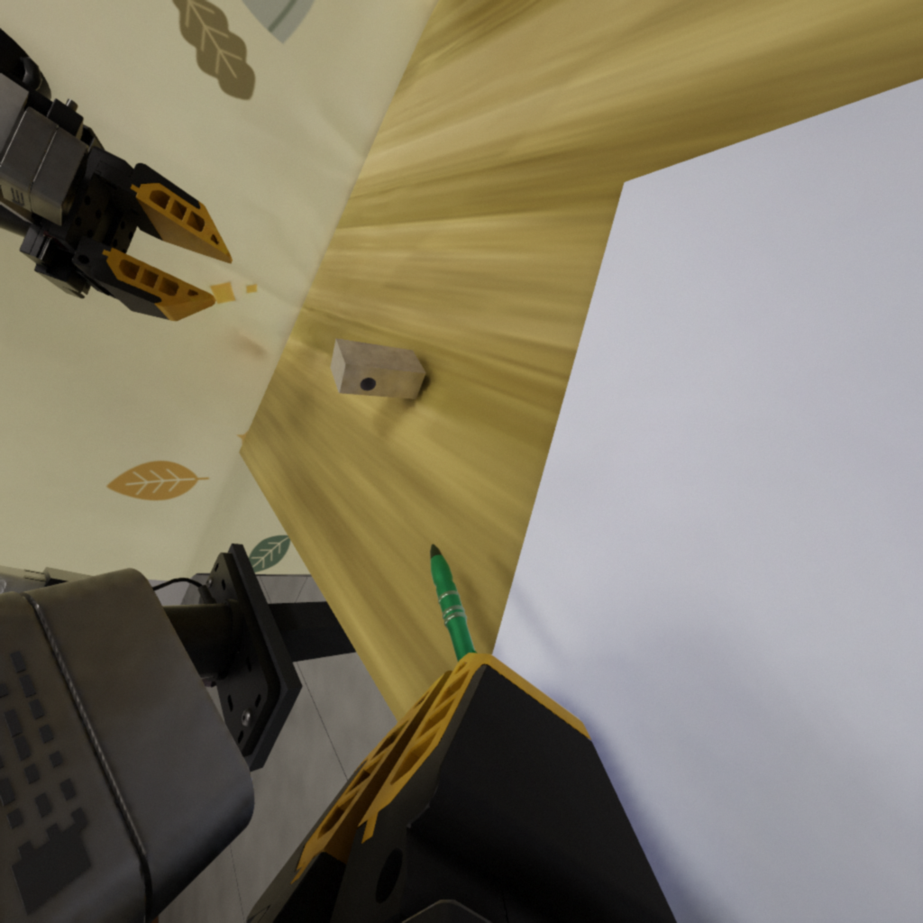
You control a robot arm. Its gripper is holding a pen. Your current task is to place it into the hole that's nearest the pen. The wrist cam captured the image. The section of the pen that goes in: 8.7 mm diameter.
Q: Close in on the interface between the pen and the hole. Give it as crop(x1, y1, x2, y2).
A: crop(200, 330, 580, 710)
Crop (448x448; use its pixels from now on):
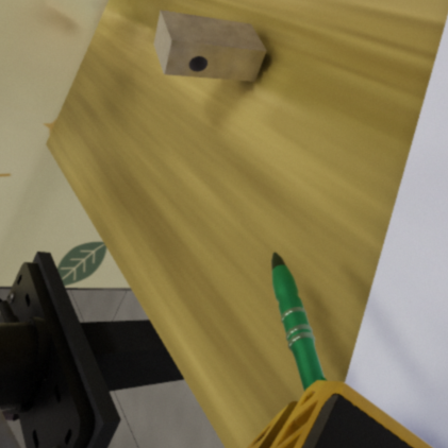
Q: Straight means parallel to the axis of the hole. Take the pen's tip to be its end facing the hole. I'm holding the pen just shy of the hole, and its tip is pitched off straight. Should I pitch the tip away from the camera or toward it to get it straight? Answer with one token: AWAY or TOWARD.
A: TOWARD
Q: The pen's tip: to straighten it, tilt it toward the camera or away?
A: Toward, by 15°.
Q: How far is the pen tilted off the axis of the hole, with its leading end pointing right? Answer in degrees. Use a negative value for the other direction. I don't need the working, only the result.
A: 4
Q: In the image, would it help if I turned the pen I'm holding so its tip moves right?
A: No
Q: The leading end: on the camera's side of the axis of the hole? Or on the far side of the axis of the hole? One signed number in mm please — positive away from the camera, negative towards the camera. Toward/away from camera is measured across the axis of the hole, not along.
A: 5
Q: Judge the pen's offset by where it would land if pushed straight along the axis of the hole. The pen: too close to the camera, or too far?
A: Too far
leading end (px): [274, 253]
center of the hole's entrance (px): [198, 64]
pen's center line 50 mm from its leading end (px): [310, 370]
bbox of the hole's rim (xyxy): [188, 56, 207, 71]
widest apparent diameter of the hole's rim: 19 px
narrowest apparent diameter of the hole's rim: 15 px
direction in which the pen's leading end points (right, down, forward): [-0.29, -0.57, 0.77]
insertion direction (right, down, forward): [-0.39, -0.72, 0.58]
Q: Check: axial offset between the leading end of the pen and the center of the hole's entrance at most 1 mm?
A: no
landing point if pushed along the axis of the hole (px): [199, 71]
